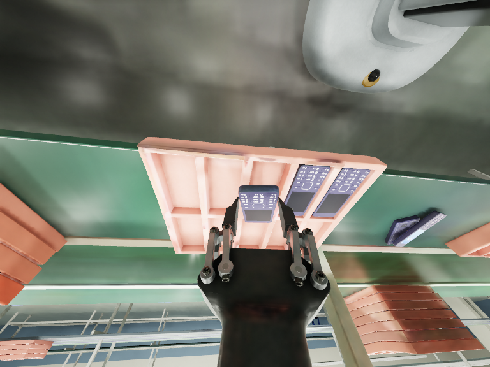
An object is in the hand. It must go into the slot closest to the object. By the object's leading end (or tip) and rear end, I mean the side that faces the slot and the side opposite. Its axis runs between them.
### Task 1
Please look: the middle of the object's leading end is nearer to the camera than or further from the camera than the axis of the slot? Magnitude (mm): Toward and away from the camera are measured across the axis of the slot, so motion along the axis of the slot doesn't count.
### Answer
Can't tell exactly from this view: somewhere between 5.0 mm nearer and 7.0 mm further. A closer look or another angle would help.
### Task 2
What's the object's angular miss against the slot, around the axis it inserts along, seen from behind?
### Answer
11 degrees counterclockwise
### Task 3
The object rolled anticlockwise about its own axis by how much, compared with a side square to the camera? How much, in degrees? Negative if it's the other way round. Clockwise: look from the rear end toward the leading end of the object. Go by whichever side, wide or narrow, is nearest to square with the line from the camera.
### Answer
-1
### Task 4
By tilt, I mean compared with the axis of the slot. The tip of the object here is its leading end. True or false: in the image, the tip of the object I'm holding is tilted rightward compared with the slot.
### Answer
True
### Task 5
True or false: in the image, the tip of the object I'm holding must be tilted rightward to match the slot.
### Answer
False
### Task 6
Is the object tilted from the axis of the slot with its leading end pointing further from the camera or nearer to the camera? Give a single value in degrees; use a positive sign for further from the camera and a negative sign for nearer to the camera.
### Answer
-17
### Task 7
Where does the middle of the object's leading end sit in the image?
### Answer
x=258, y=203
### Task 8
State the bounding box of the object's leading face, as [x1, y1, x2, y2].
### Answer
[239, 184, 277, 216]
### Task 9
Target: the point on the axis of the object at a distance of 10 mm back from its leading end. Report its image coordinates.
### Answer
x=258, y=209
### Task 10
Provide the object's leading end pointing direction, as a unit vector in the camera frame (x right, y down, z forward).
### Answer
[0.03, -0.85, 0.53]
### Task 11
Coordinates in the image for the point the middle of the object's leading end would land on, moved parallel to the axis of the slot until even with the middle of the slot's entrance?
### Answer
x=256, y=193
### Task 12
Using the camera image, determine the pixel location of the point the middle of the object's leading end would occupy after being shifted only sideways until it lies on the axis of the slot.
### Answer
x=265, y=203
